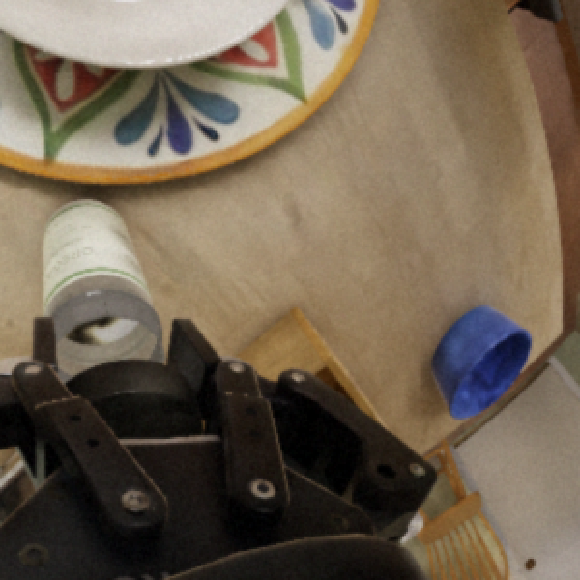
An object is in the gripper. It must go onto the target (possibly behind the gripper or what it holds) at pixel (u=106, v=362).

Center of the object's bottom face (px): [122, 413]
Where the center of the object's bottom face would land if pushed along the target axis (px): [114, 370]
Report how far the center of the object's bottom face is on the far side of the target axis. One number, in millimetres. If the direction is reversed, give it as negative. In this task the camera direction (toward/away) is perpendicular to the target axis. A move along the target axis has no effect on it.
5
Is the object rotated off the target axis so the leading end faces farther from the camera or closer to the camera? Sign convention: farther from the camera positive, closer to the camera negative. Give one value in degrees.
-2
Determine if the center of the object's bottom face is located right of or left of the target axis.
Right
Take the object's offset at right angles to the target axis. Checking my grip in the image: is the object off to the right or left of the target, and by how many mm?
Right, 2 mm
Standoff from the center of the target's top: 22 mm
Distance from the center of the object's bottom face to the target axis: 5 mm
